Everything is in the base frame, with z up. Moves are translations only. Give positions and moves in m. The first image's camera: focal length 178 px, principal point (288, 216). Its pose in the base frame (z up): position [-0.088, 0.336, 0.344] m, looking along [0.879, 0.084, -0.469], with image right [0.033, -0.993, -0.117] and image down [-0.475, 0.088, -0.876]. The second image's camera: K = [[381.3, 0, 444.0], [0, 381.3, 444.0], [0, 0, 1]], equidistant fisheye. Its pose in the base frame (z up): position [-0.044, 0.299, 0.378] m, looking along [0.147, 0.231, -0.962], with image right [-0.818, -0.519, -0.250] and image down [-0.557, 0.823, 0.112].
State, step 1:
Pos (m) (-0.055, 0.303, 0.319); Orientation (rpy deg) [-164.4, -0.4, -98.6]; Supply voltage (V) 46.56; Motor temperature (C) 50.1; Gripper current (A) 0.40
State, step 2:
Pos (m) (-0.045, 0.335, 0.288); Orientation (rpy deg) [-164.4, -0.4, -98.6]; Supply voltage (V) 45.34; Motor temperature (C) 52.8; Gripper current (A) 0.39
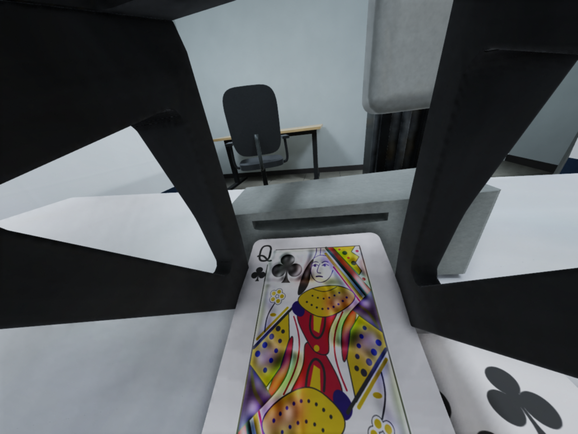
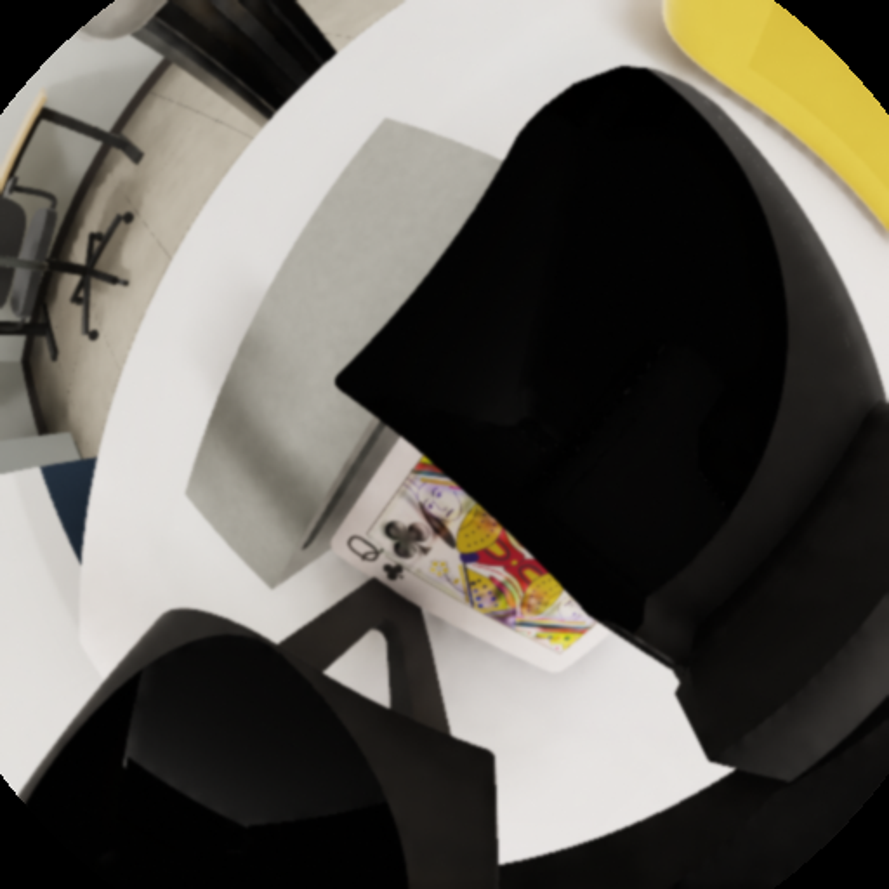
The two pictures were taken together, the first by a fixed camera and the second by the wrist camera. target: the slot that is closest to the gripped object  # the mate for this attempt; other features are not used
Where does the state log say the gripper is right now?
(-0.045, 0.335, 0.288)
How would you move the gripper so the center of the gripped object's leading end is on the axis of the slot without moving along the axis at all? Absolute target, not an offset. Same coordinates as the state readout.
(-0.045, 0.333, 0.293)
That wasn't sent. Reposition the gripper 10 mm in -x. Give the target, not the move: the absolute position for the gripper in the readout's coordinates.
(-0.055, 0.335, 0.288)
